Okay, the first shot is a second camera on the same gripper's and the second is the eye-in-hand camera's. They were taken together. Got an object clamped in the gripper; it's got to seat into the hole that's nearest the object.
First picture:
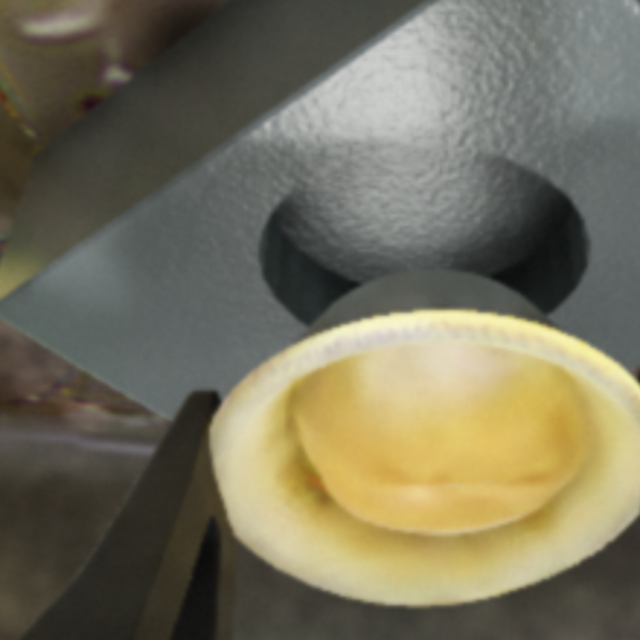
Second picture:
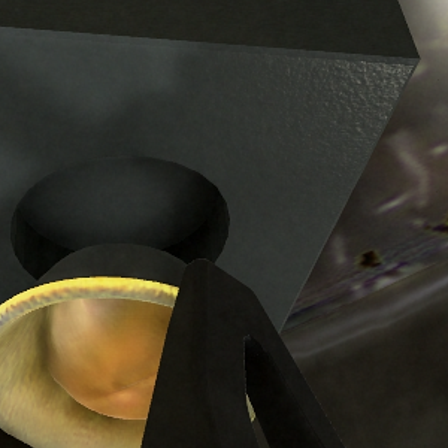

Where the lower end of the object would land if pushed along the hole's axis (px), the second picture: (122, 235)
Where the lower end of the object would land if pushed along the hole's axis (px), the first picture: (428, 261)
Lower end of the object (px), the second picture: (124, 301)
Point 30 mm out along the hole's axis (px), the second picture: (125, 359)
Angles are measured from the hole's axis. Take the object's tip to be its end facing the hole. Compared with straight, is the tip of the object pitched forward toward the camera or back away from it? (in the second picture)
The tip is pitched back away from the camera.
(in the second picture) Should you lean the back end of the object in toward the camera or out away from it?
away
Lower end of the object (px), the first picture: (430, 357)
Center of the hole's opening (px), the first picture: (424, 263)
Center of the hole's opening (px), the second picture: (120, 237)
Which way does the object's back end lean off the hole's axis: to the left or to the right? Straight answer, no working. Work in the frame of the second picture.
Left
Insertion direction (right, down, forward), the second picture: [0.00, -0.81, 0.59]
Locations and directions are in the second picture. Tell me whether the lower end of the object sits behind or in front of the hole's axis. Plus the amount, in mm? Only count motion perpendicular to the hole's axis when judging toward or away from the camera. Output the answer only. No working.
In front, 0.6 mm
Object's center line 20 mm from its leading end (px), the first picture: (433, 473)
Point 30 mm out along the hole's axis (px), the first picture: (427, 441)
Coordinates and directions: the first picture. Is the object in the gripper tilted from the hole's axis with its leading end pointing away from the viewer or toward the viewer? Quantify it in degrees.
Away, 9°
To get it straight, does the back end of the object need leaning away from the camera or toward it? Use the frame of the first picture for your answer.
Away from the camera
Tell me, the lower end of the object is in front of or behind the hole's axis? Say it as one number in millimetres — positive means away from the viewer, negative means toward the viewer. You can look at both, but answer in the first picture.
-0.3
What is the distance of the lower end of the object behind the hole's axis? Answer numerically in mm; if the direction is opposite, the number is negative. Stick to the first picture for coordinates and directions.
-0.3
